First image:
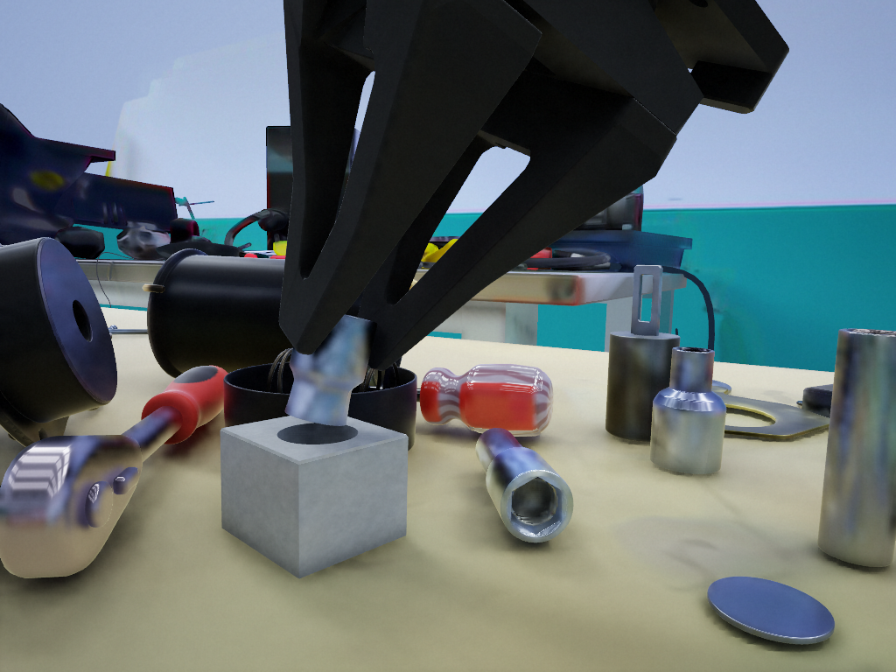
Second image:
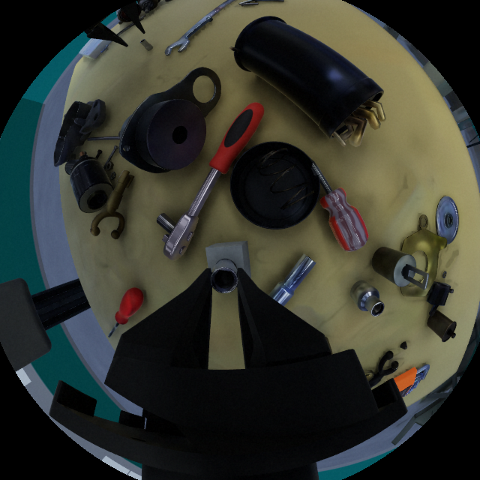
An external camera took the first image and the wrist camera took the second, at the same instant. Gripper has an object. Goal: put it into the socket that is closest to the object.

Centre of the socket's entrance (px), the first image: (318, 432)
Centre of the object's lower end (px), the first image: (315, 418)
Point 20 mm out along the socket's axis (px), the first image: (318, 346)
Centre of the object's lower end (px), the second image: (225, 268)
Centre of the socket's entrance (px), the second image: (225, 270)
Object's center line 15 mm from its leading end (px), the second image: (224, 275)
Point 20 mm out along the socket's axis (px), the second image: (217, 278)
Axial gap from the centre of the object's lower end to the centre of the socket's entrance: 2.9 mm
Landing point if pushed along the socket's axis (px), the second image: (226, 267)
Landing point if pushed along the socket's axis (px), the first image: (315, 430)
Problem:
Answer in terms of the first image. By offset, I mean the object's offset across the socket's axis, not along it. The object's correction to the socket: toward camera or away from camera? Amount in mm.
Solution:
Toward camera, 2.1 mm.
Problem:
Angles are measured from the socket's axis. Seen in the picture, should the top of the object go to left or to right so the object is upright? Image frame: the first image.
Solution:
left
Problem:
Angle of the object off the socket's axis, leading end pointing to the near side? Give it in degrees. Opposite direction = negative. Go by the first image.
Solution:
6
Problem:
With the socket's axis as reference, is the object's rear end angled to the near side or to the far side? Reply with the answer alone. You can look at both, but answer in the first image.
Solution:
Far side
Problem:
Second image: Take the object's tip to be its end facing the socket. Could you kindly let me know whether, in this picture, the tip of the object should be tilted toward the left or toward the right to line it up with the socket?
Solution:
The tip should be tilted toward the right.
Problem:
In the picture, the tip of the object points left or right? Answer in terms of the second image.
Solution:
left
